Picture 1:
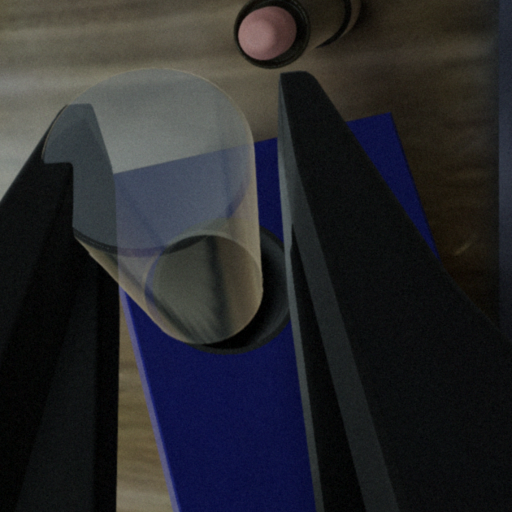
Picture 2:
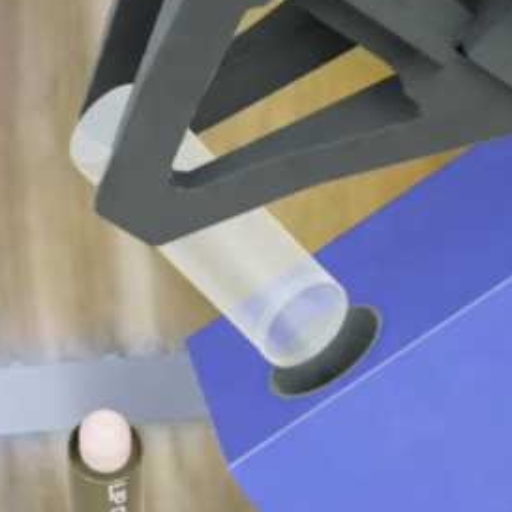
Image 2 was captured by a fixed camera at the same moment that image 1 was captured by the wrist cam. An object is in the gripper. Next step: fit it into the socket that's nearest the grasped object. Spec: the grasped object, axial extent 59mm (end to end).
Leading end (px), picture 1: [203, 288]
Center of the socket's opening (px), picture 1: [226, 285]
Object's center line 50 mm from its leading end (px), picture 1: [166, 187]
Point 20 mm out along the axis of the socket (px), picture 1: [244, 265]
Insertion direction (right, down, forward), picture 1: [-0.10, 0.22, 0.97]
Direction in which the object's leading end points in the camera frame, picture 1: [0.09, 0.27, 0.96]
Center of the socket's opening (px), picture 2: [324, 350]
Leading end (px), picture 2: [305, 324]
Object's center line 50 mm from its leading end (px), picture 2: [140, 154]
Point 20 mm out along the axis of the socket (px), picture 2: [267, 271]
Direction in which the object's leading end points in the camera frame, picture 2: [0.59, 0.58, 0.56]
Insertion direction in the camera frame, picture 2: [0.54, 0.72, 0.43]
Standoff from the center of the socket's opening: 9.3 mm
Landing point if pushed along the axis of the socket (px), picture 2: [332, 361]
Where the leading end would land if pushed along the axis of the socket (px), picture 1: [197, 295]
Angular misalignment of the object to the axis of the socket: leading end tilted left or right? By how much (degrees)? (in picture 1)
Right, 10.4 degrees
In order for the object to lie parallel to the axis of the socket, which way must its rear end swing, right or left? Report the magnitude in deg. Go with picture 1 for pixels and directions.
Right, 10.4 degrees
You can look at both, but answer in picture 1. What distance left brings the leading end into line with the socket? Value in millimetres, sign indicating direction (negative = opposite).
-5.4
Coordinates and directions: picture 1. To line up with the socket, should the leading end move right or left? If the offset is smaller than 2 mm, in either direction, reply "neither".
Right
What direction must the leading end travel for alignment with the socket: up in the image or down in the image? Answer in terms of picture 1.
Up
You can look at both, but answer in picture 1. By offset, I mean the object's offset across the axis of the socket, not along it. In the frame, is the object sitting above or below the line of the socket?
Below
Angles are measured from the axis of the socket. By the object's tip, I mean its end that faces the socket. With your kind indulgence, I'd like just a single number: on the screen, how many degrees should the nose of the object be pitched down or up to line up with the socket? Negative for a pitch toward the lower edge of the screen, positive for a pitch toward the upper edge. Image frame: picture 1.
+3.4°
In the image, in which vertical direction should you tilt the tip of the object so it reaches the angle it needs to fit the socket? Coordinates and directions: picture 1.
Up
